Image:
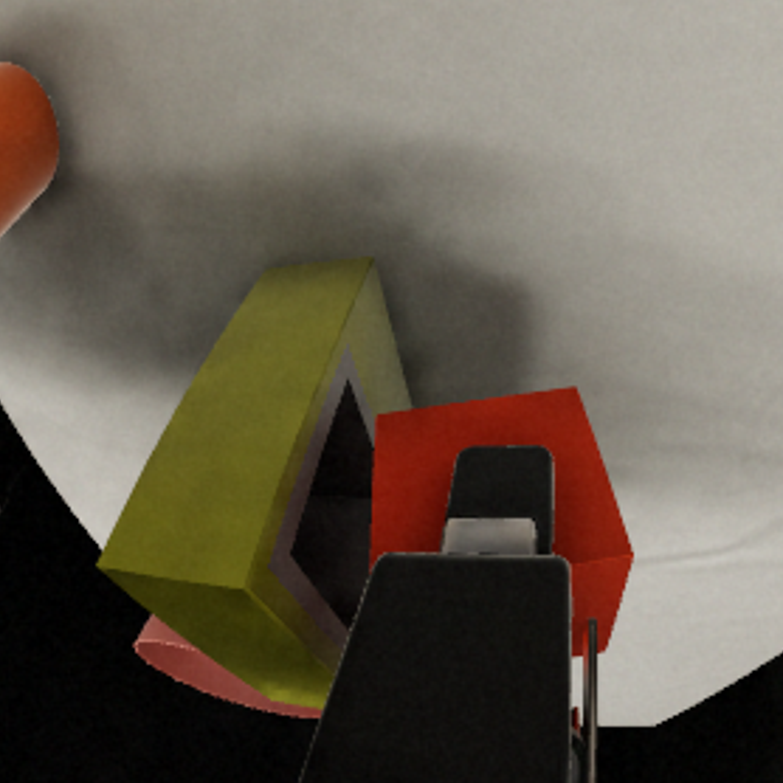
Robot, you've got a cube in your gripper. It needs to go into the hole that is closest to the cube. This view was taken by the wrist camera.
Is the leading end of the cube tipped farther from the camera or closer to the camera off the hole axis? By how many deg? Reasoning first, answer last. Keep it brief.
If it were straight, the cube would be seen about 74° from end-on
It's seen about 80° from end-on
Its back end leans 80 - 74 = 6° farther from the camera, so its leading end points closer to the camera
Answer: closer, 6°
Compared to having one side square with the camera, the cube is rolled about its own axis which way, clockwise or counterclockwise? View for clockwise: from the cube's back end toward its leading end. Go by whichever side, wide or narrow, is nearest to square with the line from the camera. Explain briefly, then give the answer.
Across its leading end, its midline runs from (395, 478) to (397, 643)
Square to the camera, that would run from (385, 456) to (408, 649)
So it's rolled about 33° clockwise
Answer: clockwise
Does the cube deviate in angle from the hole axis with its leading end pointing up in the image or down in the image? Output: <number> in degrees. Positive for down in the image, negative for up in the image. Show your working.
Leading end at (396, 553)
50 mm back along its center line: (580, 527)
If it were straight, that would be at (584, 554)
The difference has a component of 27.0 px up in the image
At about 3.77 px/mm, that's 27.0 / 3.77 = 7.2 mm
Its back end leans asin(7.2 / 50) = 8° that way, so its leading end points down in the image
Answer: 8
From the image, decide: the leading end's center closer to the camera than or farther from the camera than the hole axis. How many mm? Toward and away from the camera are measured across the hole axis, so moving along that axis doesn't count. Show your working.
Leading end at (396, 553), hole at (353, 519)
Gap along the axis ≈ 11.6 mm
Pushed straight in, it lands at (355, 551)
Its miss has a component of 3.1 px farther from the camera
Scale that way ≈ 1.25 px/mm
Offset = 3.1 / 1.25 = 2.5 mm
Answer: farther, 2.5 mm
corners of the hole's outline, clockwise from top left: (348, 376), (392, 497), (362, 648), (289, 554)
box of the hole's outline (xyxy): [289, 376, 392, 648]
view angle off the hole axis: 70°
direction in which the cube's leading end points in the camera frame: [-0.99, 0.14, 0.02]
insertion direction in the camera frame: [-0.99, 0.02, 0.15]
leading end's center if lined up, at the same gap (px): (394, 520)
